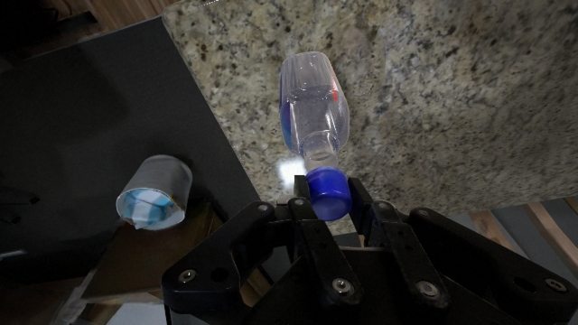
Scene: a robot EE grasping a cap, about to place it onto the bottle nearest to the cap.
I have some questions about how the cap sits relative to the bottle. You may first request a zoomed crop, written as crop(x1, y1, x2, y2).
crop(280, 120, 380, 220)
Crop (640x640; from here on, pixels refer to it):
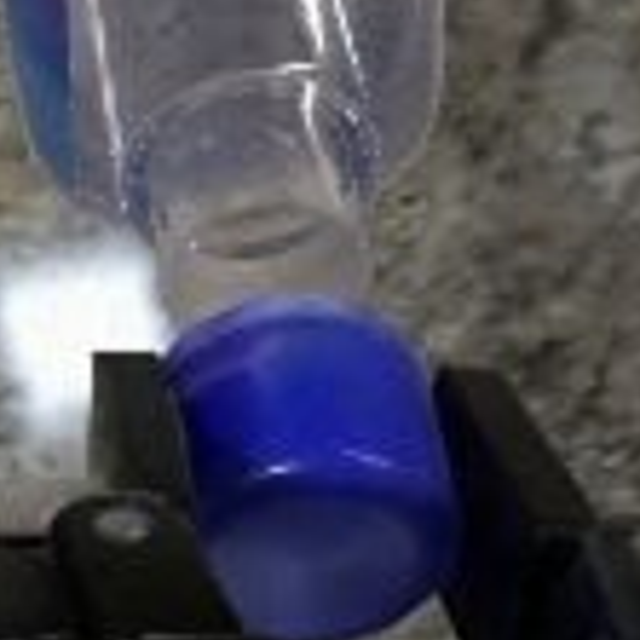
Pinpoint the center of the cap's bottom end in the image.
(284, 399)
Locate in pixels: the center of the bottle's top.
(267, 281)
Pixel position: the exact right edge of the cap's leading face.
(426, 377)
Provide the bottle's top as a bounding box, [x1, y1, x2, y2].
[159, 196, 375, 358]
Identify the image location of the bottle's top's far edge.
(280, 357)
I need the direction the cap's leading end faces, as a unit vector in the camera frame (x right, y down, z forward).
[0.00, -0.64, 0.77]
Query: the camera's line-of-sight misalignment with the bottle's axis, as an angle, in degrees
42
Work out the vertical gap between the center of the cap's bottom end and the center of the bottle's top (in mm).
17
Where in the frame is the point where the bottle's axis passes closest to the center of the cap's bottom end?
(285, 384)
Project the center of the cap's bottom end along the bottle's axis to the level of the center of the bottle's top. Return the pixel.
(266, 296)
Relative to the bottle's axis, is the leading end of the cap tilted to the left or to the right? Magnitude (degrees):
0 degrees
